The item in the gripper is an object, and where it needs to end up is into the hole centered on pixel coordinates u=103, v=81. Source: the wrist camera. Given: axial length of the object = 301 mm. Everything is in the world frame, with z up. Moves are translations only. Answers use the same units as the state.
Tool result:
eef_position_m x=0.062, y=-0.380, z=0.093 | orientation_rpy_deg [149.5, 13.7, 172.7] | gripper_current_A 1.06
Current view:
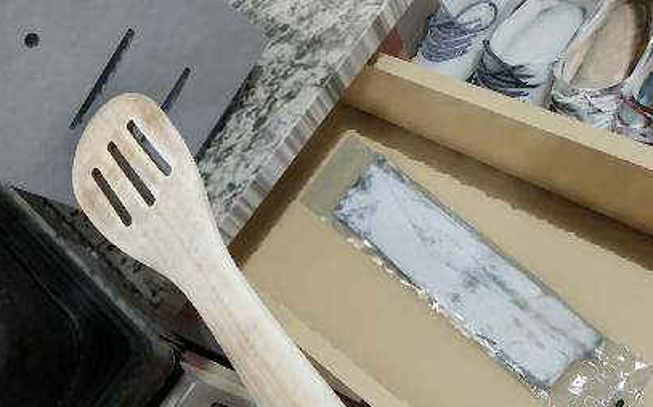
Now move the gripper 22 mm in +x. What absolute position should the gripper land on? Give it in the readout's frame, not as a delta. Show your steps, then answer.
Now at x=0.062, y=-0.380, z=0.093
Move by x=0.022, y=0.000, z=0.000
x: 0.062 + 0.022 = 0.084
y: -0.380 + 0.000 = -0.380
z: 0.093 + 0.000 = 0.093
Final answer: x=0.084, y=-0.380, z=0.093
